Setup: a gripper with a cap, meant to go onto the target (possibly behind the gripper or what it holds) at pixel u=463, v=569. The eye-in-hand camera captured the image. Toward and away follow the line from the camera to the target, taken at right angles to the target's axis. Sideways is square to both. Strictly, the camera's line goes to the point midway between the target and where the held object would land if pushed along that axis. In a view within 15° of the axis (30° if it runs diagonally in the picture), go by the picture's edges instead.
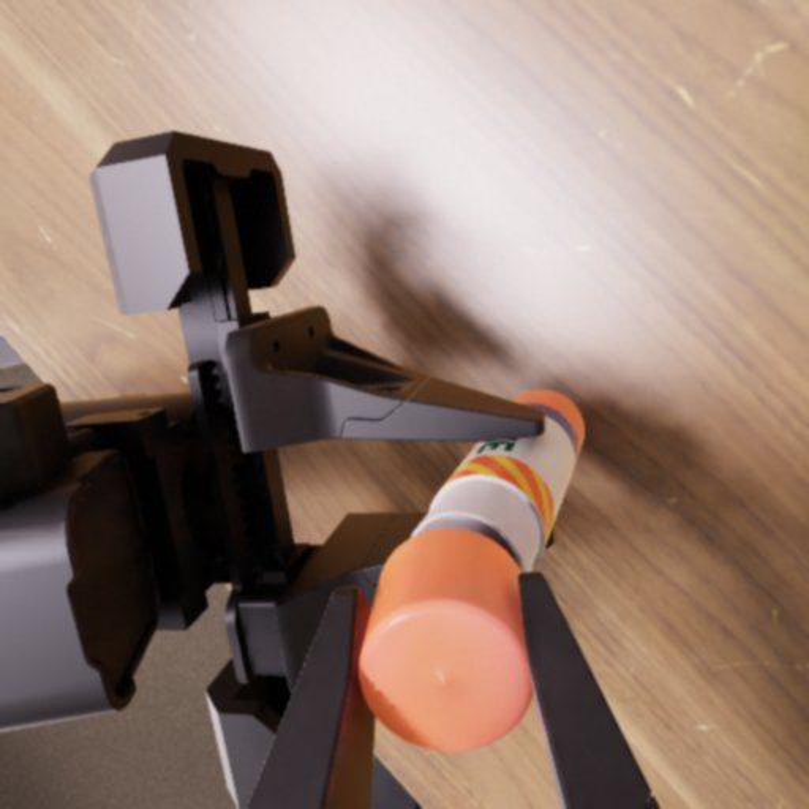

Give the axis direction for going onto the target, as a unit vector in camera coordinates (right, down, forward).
[0.34, -0.26, 0.90]

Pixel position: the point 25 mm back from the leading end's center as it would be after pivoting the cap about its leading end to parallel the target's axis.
(405, 678)

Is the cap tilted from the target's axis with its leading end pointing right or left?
Left

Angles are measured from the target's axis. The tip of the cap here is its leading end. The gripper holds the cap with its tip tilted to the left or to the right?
The tip is tilted to the left.

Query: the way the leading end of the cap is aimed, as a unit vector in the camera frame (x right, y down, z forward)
[0.10, -0.26, 0.96]

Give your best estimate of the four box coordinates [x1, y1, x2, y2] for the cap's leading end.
[378, 527, 525, 658]

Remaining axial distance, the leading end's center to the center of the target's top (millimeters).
9.7 mm

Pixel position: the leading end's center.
(451, 595)

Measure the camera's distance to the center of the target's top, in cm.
14.1 cm

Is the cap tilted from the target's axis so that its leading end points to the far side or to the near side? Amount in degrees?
Far side, 7°

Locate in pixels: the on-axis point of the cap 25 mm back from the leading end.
(445, 682)

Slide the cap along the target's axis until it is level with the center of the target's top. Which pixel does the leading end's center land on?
(465, 569)

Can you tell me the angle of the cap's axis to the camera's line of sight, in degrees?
31°

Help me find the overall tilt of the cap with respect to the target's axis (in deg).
14°
